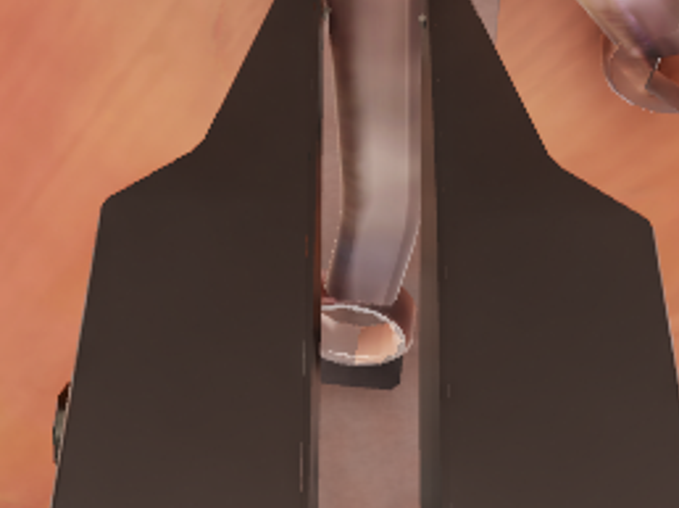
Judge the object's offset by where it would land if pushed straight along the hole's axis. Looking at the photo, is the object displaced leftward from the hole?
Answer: No
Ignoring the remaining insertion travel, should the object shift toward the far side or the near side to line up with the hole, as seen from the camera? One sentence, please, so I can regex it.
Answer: It should shift toward the far side.
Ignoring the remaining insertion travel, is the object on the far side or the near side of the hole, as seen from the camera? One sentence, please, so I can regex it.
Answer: It is on the near side.
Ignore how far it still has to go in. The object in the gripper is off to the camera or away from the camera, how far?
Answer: To the camera, 4.9 mm.
